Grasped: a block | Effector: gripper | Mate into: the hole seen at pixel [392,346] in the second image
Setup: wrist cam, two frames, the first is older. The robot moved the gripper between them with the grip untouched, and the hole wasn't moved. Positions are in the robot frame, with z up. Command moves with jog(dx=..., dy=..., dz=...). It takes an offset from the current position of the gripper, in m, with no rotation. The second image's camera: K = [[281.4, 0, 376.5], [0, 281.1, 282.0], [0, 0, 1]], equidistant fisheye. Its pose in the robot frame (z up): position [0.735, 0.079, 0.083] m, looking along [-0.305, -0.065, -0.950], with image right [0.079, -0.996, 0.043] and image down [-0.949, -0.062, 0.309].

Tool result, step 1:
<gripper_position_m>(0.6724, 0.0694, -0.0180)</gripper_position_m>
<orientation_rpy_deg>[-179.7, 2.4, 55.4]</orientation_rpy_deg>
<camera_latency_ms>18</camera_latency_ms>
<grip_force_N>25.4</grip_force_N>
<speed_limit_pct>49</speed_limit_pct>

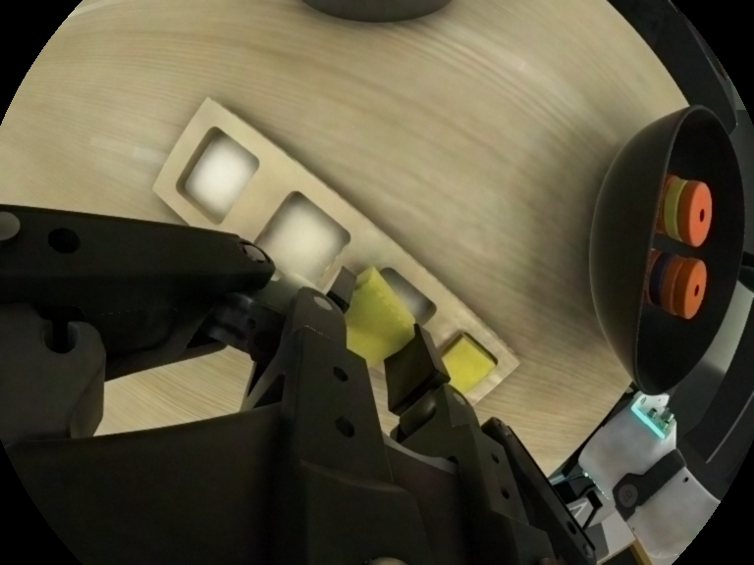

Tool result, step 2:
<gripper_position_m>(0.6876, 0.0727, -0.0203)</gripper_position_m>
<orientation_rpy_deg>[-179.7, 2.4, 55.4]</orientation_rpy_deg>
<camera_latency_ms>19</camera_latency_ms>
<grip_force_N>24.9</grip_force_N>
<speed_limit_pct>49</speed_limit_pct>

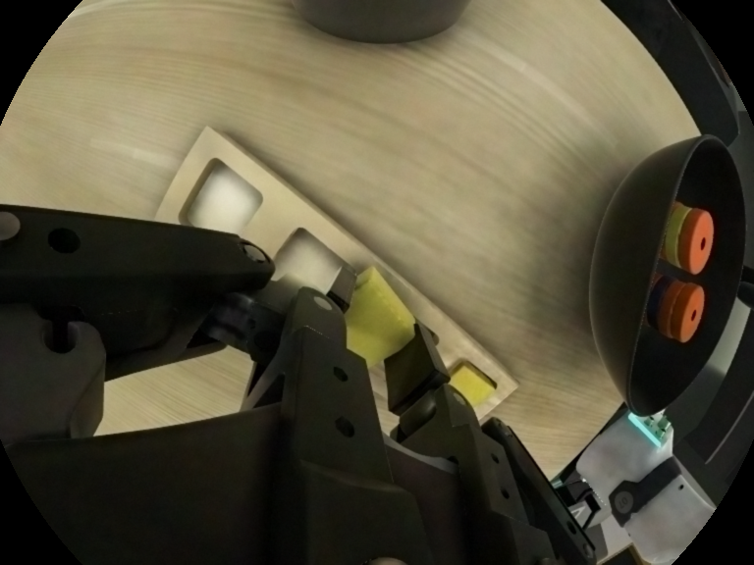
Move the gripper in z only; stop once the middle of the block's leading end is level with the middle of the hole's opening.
jog(dx=0.0000, dy=0.0000, dz=-0.0038)

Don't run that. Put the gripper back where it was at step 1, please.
jog(dx=-0.0152, dy=-0.0033, dz=0.0023)

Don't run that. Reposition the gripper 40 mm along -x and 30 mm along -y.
jog(dx=-0.0400, dy=-0.0300, dz=0.0000)
